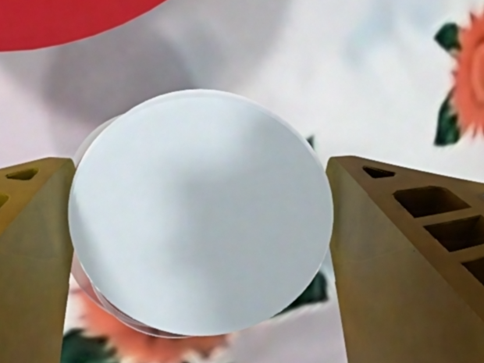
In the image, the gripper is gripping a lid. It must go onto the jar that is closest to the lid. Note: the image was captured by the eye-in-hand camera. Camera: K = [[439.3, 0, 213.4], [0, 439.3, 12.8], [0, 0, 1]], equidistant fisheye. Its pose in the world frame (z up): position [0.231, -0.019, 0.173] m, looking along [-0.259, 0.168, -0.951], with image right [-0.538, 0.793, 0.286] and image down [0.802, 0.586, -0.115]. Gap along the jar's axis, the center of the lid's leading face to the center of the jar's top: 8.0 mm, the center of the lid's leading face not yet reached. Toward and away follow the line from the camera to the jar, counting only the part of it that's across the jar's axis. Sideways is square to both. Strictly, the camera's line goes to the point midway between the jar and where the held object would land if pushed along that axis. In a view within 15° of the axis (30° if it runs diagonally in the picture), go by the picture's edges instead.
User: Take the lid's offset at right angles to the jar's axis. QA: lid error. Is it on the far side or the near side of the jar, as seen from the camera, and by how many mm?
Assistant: Near side, 13.4 mm
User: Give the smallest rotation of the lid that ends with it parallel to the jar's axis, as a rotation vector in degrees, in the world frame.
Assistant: [-13, -7, 0]
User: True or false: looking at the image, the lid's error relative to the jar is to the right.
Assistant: True
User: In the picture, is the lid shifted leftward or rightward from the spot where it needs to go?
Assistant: It's shifted rightward.
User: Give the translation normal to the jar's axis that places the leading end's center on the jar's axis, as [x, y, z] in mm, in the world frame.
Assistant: [13.8, 8.3, 0.0]
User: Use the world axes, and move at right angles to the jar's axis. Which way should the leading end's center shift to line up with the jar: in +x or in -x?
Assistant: +x
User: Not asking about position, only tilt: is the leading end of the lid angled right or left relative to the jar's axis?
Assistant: right
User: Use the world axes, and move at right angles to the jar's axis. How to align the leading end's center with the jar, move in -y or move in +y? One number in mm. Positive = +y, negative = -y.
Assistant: 8.3
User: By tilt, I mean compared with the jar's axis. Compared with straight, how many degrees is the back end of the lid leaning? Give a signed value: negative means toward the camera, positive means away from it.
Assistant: -9.0°
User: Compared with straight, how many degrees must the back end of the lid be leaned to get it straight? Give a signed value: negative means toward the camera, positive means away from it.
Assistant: +9.0°
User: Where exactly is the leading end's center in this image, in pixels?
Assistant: (200, 211)
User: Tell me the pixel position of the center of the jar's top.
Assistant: (189, 259)
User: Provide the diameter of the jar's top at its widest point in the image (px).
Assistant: 198 px
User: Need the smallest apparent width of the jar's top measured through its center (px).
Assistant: 170 px
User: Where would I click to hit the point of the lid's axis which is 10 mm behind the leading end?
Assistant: (200, 225)
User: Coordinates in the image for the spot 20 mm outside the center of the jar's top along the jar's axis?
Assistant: (212, 296)
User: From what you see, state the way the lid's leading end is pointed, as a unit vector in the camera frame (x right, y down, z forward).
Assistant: [-0.03, 0.14, 0.99]
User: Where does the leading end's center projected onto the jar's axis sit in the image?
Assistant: (197, 272)
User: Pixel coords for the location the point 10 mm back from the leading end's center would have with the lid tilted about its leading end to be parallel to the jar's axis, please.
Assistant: (213, 225)
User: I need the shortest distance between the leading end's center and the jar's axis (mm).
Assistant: 16.1 mm
